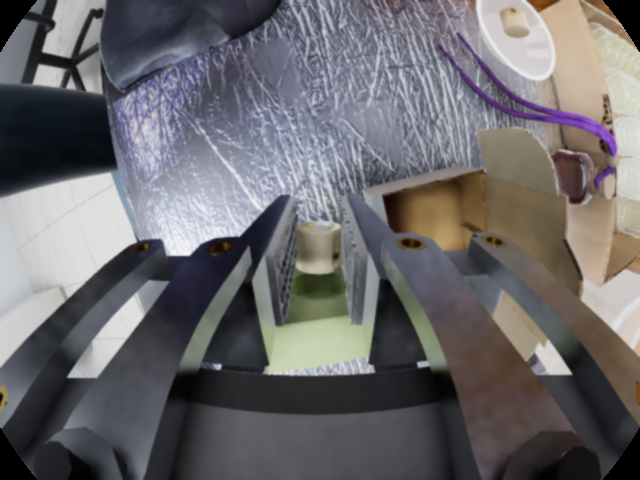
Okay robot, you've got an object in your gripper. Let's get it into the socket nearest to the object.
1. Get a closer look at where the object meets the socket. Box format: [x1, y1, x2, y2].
[260, 210, 380, 330]
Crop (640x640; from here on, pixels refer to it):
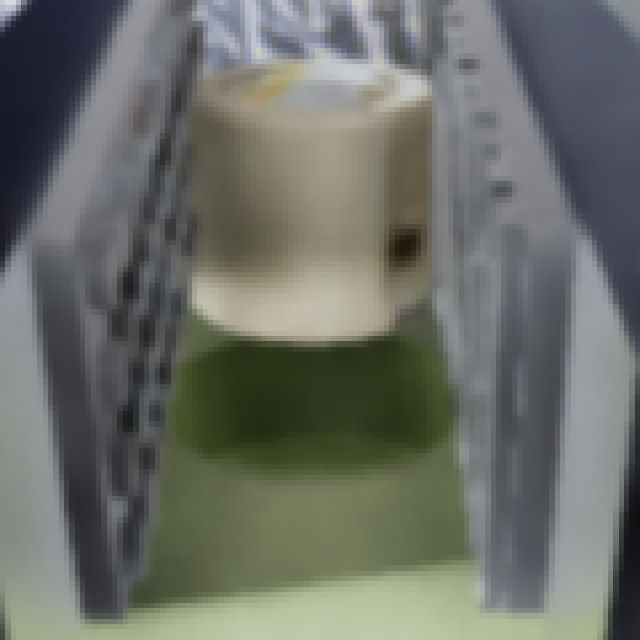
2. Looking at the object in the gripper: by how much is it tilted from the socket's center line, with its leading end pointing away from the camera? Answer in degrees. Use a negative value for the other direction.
-1
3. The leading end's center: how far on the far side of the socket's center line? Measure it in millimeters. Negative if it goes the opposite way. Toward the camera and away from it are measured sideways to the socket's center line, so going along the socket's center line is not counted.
5.6
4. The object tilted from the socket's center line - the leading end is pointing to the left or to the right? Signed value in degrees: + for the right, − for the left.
-1
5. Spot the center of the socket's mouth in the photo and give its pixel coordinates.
[315, 395]
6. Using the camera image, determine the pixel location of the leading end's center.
[312, 296]
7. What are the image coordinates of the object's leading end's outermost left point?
[187, 297]
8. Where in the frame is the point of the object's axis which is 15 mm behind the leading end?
[311, 106]
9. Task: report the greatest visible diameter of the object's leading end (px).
249 px
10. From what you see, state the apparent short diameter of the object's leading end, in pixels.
96 px
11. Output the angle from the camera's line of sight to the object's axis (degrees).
67°
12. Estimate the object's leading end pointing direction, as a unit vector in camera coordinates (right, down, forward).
[0.00, 0.96, 0.29]
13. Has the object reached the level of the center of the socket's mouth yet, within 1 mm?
no
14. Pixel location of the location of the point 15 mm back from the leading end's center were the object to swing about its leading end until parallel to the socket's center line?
[306, 107]
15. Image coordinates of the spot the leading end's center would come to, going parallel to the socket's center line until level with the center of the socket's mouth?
[314, 361]
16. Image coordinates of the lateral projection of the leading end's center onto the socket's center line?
[313, 328]
